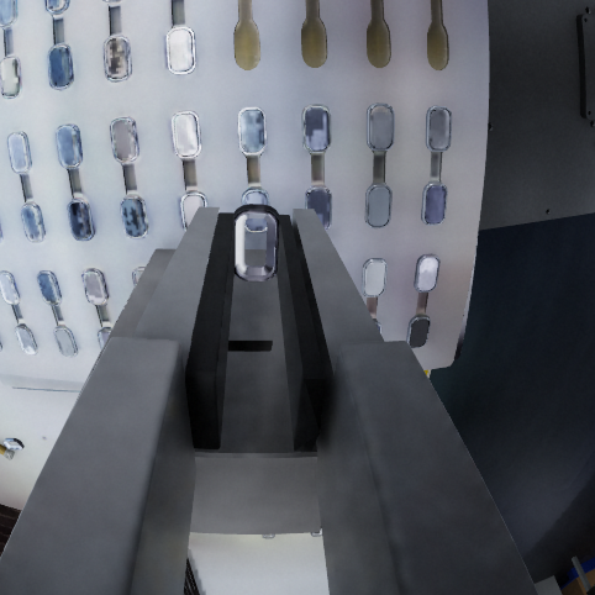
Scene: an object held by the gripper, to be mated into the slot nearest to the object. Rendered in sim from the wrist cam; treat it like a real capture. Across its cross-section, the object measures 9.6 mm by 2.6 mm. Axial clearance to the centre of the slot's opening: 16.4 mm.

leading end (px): x=254, y=280
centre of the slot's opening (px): x=247, y=345
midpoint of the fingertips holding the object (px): x=255, y=241
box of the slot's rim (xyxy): [222, 340, 272, 351]
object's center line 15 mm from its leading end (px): x=256, y=210
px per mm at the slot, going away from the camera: 2.7
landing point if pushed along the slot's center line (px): x=254, y=345
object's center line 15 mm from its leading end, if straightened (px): x=254, y=209
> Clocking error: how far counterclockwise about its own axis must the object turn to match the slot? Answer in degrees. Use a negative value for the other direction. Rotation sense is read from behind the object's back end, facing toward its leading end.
1
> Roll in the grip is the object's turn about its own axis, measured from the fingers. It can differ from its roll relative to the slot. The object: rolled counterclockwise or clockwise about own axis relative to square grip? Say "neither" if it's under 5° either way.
neither
